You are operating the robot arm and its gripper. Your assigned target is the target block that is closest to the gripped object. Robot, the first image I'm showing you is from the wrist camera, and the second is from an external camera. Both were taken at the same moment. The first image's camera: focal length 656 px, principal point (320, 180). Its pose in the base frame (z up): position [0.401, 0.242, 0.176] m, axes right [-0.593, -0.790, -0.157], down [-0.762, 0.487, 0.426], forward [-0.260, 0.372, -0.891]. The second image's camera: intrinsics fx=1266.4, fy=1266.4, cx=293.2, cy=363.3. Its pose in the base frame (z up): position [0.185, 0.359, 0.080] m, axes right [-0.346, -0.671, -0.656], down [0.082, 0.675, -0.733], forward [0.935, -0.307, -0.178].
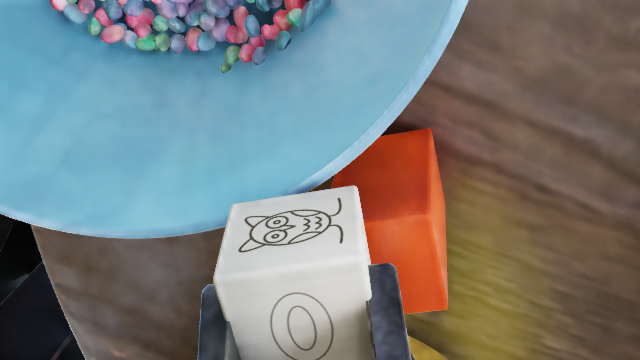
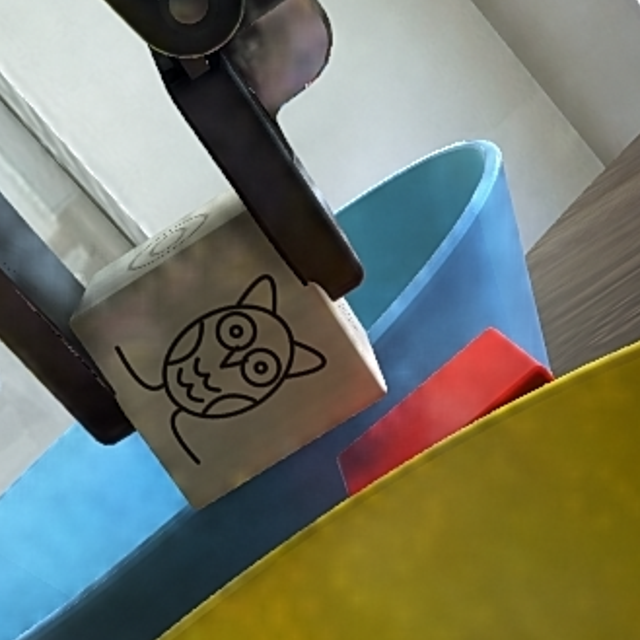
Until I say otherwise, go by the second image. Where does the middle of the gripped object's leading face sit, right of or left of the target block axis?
Left
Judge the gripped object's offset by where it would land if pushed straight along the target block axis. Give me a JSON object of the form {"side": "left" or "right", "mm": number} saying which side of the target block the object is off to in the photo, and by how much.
{"side": "left", "mm": 14.3}
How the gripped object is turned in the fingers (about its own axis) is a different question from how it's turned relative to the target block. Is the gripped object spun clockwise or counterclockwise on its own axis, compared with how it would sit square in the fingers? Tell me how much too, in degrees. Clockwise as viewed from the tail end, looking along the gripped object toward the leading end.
2° counterclockwise
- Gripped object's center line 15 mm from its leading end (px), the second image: (228, 331)
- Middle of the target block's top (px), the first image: (383, 271)
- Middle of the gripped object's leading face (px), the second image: (287, 418)
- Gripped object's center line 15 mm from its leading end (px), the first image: (303, 284)
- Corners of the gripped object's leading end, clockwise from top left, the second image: (201, 438), (368, 334), (391, 395), (195, 515)
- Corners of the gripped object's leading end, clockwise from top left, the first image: (229, 202), (356, 182), (375, 287), (258, 304)
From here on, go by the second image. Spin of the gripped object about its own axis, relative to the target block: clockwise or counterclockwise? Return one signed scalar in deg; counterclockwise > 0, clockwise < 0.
-4
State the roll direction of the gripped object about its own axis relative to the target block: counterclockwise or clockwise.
Clockwise
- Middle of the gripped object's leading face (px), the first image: (305, 246)
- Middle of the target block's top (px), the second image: (427, 414)
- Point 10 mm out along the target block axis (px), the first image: (380, 294)
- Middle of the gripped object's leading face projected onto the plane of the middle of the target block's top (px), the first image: (311, 229)
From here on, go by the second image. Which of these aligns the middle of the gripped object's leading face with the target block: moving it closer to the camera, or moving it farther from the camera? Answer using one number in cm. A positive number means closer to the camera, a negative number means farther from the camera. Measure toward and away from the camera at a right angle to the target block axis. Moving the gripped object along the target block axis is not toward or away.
+1.58
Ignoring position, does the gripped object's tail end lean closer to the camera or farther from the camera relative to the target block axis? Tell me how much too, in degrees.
5° closer
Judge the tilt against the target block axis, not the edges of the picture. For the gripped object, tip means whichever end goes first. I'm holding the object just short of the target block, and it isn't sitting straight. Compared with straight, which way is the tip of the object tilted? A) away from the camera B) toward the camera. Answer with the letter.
A
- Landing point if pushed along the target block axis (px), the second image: (327, 462)
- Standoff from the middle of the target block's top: 0.84 cm
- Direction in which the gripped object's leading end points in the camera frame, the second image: [0.54, 0.80, 0.26]
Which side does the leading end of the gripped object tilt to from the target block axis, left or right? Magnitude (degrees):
8° left
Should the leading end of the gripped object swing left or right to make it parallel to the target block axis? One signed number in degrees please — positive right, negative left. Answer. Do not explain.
+8
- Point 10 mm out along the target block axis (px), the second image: (377, 356)
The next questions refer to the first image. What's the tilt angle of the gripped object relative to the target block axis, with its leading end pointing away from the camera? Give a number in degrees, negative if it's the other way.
0
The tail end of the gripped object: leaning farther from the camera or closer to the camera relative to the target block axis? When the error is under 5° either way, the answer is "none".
none
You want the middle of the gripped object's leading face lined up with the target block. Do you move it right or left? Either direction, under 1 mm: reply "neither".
Right
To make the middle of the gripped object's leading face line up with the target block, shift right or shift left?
Right
